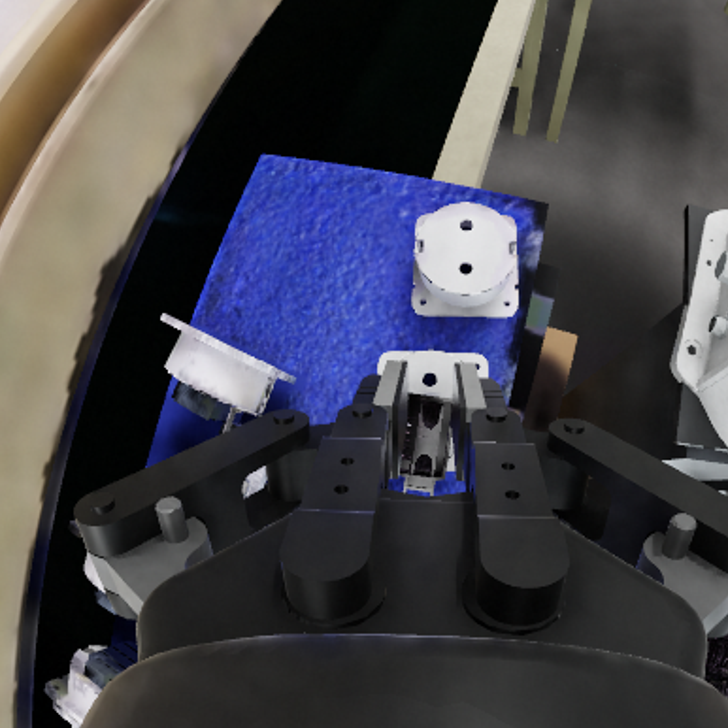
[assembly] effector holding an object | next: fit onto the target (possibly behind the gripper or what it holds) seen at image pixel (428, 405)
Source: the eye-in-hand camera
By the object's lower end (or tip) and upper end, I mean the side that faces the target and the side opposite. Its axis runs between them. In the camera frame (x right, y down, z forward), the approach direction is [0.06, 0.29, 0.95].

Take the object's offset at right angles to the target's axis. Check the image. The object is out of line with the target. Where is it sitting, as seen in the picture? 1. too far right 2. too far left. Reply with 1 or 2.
2
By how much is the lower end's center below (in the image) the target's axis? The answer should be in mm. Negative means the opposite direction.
12.6
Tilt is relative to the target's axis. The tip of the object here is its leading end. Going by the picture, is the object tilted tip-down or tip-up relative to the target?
tip-up
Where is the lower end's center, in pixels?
(424, 438)
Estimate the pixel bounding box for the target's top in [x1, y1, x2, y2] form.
[373, 350, 484, 462]
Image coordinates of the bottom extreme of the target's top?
(428, 462)
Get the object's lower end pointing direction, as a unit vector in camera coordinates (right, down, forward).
[0.01, -0.03, 1.00]
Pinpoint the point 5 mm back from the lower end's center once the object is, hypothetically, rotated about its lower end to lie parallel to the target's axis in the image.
(423, 437)
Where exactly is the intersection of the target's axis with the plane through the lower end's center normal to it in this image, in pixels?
(427, 402)
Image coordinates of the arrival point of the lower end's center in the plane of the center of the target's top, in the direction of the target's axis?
(425, 439)
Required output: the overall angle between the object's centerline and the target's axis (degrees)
19°
